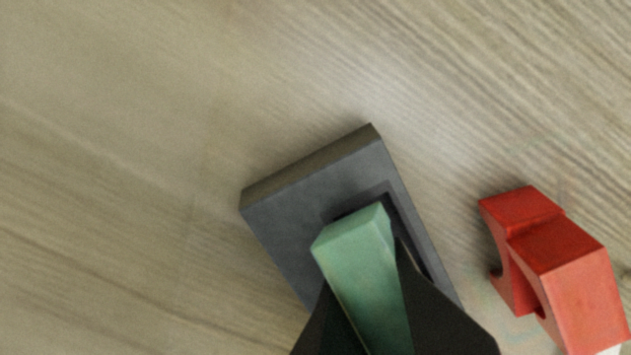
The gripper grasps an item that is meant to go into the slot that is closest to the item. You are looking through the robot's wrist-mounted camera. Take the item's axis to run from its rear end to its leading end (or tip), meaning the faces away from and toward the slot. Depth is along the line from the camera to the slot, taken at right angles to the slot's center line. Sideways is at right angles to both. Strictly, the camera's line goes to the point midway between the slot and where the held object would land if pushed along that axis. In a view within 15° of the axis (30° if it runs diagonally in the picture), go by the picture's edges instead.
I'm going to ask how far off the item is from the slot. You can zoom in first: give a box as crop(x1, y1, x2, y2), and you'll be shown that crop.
crop(260, 115, 500, 355)
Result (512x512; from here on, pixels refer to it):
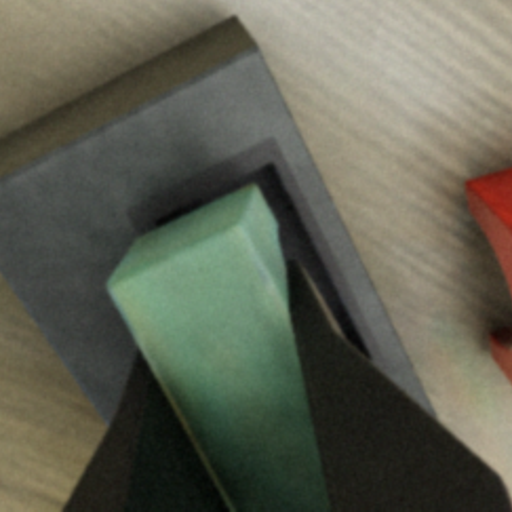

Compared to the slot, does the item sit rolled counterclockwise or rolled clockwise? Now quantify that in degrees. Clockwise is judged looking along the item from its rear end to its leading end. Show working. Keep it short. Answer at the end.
Across its leading end, its midline runs from (201, 355) to (322, 305)
Matched to the slot, that would run from (199, 352) to (324, 308)
So it's rolled about 3° counterclockwise
So: 3° counterclockwise

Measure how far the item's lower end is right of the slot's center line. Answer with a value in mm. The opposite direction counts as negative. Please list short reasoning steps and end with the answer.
Leading end at (260, 331), slot at (265, 296)
Gap along the axis ≈ 12.8 mm
Pushed straight in, it lands at (248, 298)
Its miss has a component of 16.7 px left
Scale that way ≈ 4.35 px/mm
Offset = 16.7 / 4.35 = 3.8 mm
So: -3.8

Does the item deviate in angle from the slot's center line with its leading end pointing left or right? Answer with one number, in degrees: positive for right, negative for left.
14

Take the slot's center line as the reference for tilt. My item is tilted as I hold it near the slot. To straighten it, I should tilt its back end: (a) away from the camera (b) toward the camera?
a

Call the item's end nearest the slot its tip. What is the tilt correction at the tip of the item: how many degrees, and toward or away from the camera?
18° toward the camera
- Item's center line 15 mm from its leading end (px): (252, 361)
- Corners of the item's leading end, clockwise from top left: (136, 237), (255, 180), (389, 427), (265, 471)
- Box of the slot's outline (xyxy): [145, 161, 373, 414]
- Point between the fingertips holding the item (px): (237, 309)
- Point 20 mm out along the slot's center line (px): (287, 349)
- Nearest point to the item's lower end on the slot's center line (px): (278, 329)
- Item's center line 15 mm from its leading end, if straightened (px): (277, 375)
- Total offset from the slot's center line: 4.0 mm
